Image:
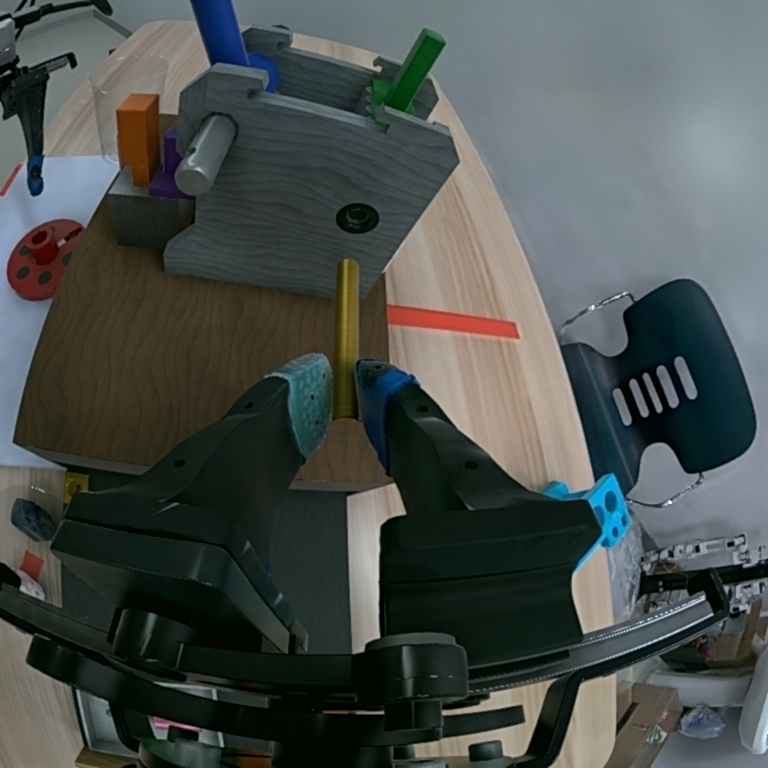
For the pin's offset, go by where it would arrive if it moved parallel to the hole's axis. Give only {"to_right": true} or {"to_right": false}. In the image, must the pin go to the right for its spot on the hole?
{"to_right": true}
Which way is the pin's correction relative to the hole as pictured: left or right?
Right
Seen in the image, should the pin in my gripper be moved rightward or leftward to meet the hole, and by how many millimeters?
Rightward, 3.0 mm
